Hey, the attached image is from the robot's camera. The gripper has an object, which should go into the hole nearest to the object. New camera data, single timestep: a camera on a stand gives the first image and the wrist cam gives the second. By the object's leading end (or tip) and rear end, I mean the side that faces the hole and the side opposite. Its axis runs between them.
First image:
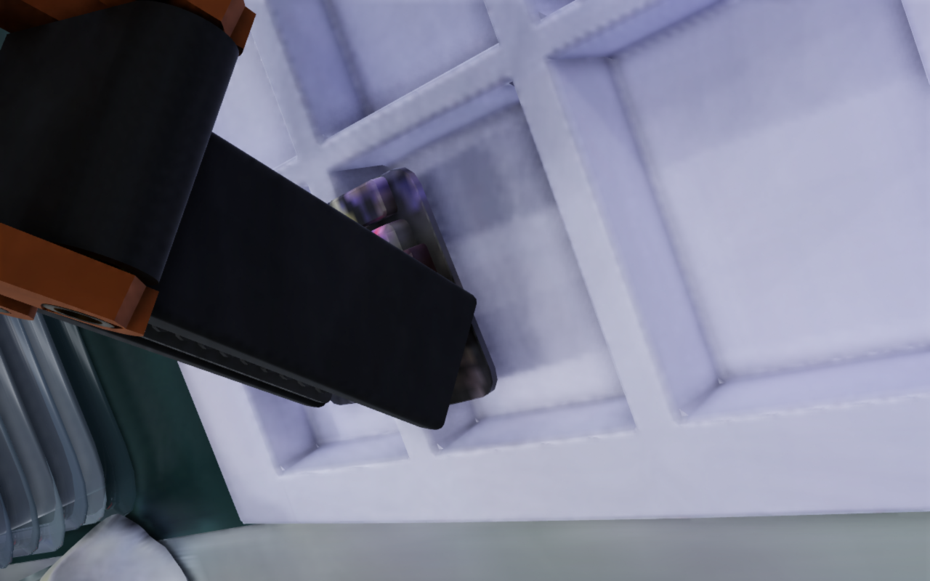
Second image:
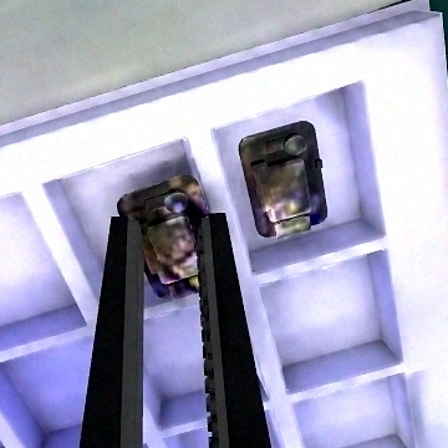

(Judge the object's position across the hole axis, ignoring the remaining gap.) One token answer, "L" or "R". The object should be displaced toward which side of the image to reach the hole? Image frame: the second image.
L

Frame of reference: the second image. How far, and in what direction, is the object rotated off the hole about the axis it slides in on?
2 degrees counterclockwise

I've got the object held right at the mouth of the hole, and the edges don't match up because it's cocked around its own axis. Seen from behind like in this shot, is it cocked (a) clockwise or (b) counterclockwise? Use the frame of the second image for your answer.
b

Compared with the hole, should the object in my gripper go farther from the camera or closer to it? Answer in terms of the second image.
It should go farther from the camera.

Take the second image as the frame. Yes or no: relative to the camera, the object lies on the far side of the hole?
No

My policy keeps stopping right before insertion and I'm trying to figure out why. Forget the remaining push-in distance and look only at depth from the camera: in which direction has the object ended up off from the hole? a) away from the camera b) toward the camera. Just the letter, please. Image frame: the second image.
b
